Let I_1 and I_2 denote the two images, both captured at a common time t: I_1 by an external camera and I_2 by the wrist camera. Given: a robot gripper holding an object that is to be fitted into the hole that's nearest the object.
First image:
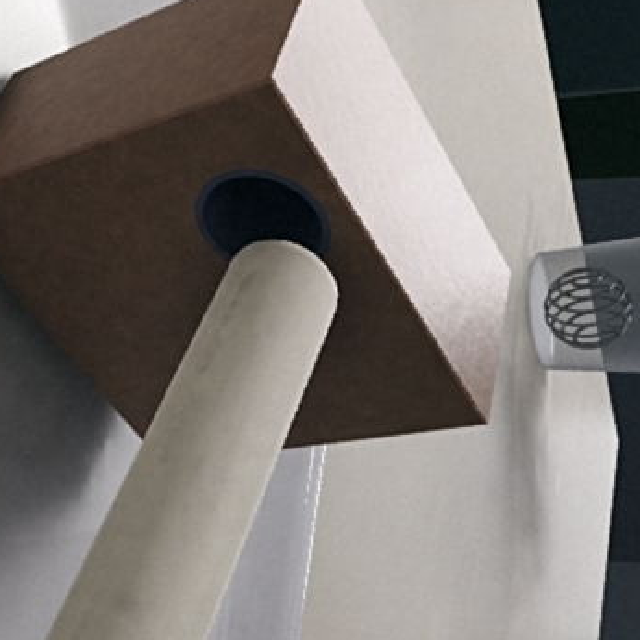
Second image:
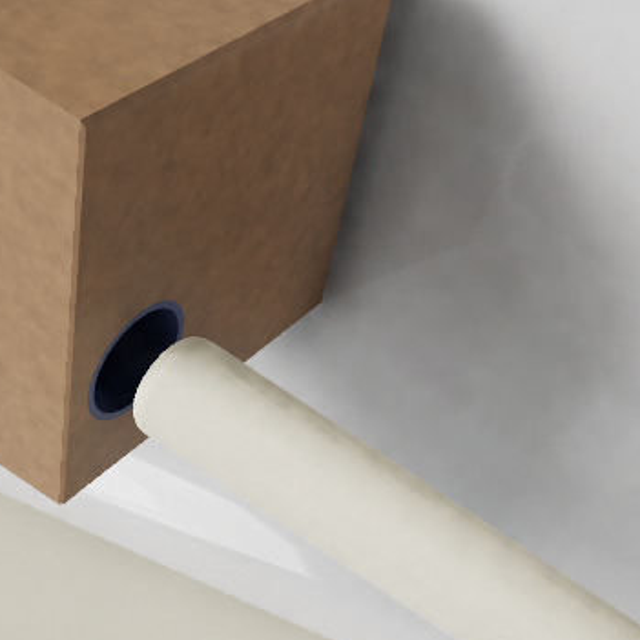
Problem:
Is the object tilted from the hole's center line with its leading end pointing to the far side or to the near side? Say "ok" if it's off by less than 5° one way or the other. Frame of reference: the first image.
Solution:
ok

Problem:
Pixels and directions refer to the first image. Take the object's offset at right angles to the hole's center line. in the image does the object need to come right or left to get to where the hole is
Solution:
left

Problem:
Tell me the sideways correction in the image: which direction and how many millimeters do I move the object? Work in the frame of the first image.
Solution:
Left, 5.1 mm

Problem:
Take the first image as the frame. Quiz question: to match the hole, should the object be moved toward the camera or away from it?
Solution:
Toward it

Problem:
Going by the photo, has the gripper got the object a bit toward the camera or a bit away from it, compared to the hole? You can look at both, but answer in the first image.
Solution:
A bit away from the camera, 1.1 mm.

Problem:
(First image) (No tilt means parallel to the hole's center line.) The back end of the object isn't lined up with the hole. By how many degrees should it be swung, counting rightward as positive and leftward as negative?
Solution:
+4°

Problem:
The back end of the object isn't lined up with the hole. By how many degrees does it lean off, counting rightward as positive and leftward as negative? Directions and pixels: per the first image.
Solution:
-4°

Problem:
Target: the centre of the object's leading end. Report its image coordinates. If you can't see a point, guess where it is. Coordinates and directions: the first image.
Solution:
(287, 274)

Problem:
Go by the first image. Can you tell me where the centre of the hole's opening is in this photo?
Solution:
(261, 224)

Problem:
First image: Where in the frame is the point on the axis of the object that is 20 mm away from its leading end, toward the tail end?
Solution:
(236, 390)

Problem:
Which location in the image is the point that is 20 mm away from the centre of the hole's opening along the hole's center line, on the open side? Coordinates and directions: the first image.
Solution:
(221, 338)

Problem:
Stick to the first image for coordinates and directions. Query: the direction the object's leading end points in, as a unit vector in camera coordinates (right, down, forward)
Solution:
[0.40, -0.68, 0.62]

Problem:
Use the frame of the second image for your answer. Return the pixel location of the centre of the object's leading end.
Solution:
(160, 375)

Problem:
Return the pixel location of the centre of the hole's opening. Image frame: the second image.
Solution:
(137, 361)

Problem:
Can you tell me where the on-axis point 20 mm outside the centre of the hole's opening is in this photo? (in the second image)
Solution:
(262, 443)

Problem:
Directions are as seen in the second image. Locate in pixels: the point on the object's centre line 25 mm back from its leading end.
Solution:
(325, 484)

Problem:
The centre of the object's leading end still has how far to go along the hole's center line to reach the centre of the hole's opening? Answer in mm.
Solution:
6.0 mm

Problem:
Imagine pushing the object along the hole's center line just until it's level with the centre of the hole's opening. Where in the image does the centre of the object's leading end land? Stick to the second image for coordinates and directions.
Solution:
(122, 350)

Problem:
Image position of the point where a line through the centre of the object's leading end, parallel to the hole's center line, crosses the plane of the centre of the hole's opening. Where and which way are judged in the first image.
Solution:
(298, 242)
